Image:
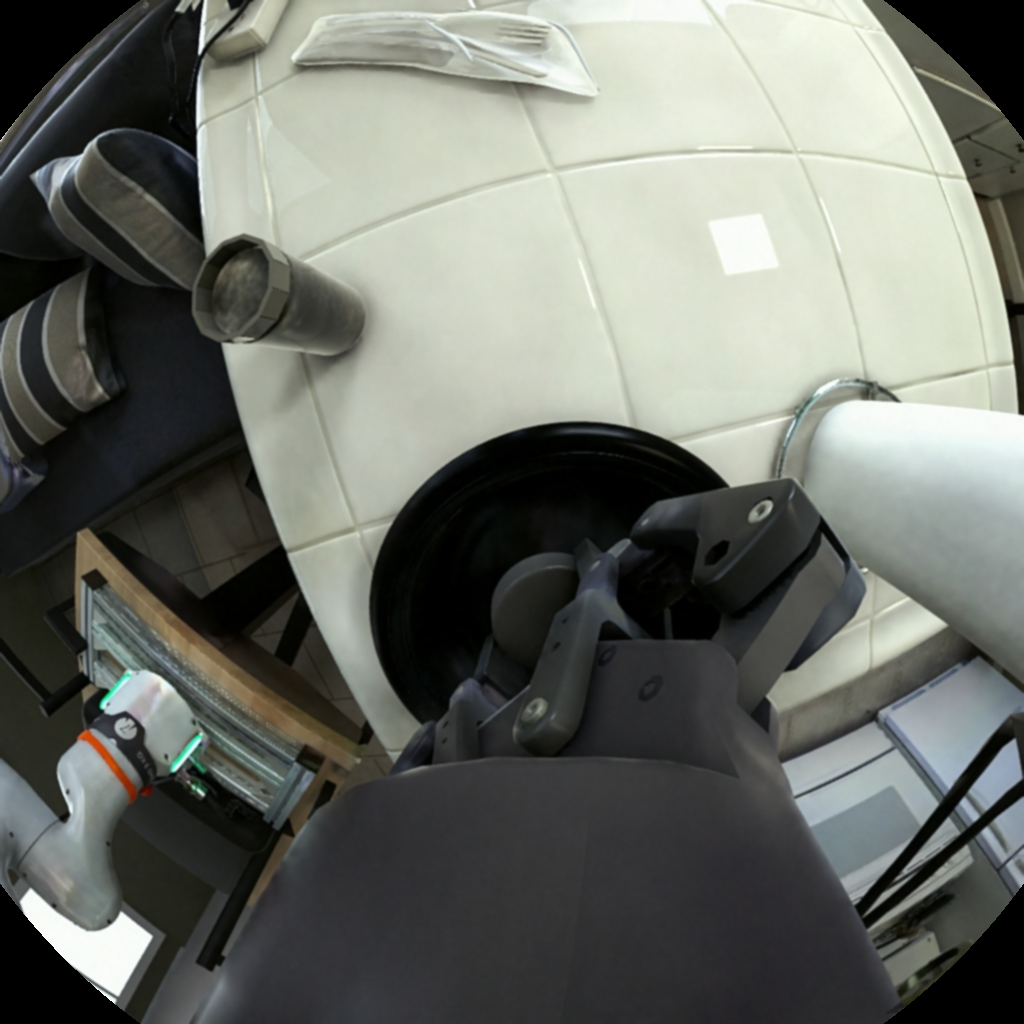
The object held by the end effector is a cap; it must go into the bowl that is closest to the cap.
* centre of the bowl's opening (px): (578, 645)
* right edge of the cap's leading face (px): (607, 595)
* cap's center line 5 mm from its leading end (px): (552, 612)
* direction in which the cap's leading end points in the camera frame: [-0.06, -0.27, 0.96]
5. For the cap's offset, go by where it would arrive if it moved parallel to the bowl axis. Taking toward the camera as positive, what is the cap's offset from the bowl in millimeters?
24 mm
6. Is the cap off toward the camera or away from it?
toward
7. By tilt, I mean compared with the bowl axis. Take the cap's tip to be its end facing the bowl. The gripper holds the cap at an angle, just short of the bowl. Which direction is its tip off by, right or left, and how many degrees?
Left, 6 degrees
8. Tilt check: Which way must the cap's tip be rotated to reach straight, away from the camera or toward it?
The tip must be rotated 2° away from the camera.
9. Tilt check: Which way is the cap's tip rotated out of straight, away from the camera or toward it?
The tip is rotated 2° toward the camera.
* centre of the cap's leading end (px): (550, 606)
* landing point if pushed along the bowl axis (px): (549, 598)
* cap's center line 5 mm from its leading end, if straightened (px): (550, 612)
